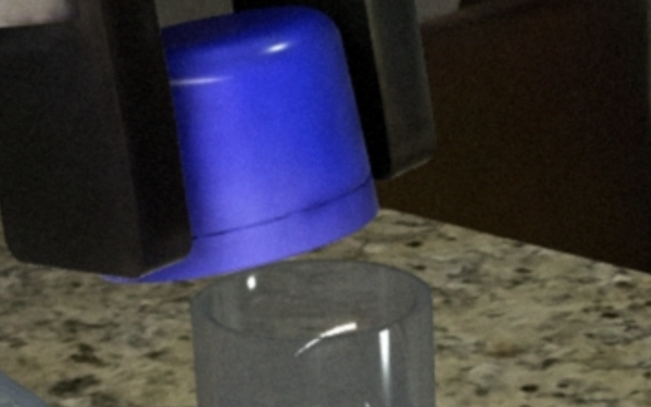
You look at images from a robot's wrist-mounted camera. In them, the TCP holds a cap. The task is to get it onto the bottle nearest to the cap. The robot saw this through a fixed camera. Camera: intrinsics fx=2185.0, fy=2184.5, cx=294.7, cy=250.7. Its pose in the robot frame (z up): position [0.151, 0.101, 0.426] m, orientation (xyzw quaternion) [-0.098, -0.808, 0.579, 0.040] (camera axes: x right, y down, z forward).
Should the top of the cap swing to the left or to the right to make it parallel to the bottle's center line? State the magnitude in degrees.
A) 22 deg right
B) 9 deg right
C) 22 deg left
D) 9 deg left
B
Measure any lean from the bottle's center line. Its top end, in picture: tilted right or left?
left
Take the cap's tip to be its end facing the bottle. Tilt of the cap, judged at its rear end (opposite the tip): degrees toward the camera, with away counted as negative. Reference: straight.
-7°
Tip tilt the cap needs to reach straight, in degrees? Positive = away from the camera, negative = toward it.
+7°
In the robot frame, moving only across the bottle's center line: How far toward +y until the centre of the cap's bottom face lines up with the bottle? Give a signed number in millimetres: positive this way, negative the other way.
5.2
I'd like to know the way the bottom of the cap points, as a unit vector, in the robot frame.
[-0.13, 0.14, -0.98]
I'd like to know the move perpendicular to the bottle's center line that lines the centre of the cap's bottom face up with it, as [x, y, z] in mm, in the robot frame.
[-6.6, 5.2, 0.0]
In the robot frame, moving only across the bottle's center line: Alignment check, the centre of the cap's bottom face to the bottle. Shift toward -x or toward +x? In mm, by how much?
-x, 6.6 mm
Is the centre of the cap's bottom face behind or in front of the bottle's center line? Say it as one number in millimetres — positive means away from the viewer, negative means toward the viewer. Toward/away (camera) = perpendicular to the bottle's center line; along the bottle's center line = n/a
4.0
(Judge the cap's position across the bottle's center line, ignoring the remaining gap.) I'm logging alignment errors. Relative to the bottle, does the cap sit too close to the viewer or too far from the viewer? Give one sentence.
It sits too far from the viewer.
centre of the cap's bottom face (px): (237, 239)
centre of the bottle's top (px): (311, 298)
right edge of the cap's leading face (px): (379, 209)
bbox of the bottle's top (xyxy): [191, 258, 432, 343]
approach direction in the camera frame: [0.05, 0.94, 0.33]
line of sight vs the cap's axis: 78 deg
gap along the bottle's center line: 5.6 mm
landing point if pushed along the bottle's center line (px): (240, 289)
